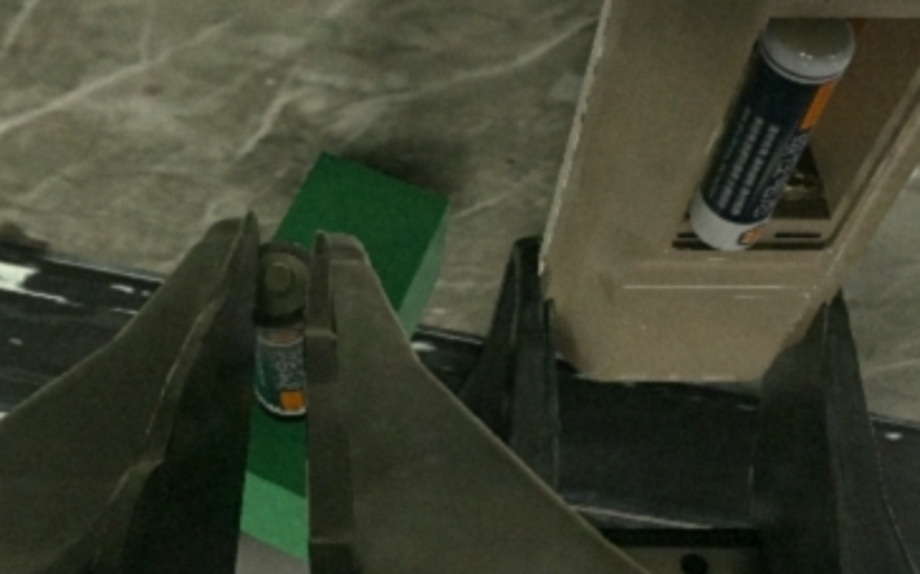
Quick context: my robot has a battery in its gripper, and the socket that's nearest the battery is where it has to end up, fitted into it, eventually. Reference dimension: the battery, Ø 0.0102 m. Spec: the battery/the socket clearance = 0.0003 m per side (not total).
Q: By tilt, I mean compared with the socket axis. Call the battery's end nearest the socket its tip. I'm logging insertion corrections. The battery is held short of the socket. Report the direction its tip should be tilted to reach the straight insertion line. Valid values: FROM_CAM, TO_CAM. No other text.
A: TO_CAM

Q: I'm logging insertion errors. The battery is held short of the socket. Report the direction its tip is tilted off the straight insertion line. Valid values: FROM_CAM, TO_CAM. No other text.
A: FROM_CAM
